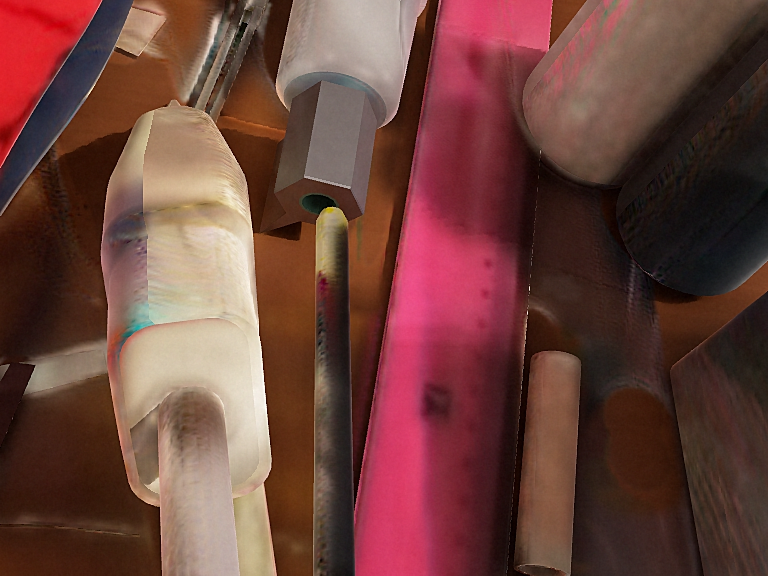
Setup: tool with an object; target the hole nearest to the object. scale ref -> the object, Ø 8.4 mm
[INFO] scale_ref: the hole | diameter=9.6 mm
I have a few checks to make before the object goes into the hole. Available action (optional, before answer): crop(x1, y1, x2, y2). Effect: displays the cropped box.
crop(240, 100, 450, 310)
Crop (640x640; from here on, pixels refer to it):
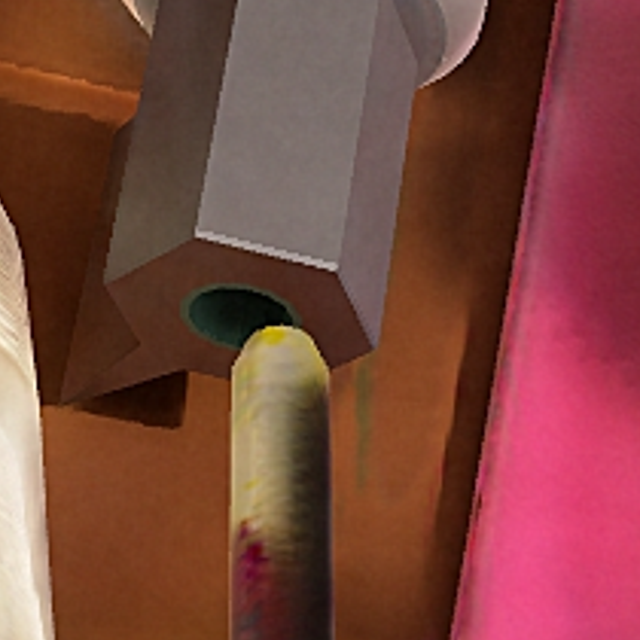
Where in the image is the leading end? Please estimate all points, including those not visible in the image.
[280, 348]
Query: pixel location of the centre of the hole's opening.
[240, 318]
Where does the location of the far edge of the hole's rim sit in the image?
[236, 346]
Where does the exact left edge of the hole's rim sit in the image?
[187, 308]
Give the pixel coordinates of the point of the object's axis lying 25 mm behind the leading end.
[281, 584]
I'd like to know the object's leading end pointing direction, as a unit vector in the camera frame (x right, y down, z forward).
[-0.04, -0.80, 0.60]
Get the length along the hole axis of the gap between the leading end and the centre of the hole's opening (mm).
8.0 mm
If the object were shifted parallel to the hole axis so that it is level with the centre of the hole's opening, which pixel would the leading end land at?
[292, 272]
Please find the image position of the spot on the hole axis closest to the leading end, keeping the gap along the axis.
[228, 393]
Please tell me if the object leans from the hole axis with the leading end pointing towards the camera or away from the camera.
Away
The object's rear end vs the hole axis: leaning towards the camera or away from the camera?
Towards
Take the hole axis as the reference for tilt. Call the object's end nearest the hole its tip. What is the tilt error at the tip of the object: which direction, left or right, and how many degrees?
Left, 7.0°
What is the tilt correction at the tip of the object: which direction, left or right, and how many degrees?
Right, 7.0°
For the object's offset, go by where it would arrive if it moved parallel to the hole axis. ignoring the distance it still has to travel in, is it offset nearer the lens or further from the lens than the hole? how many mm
nearer the lens, 8.6 mm
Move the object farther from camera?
Yes
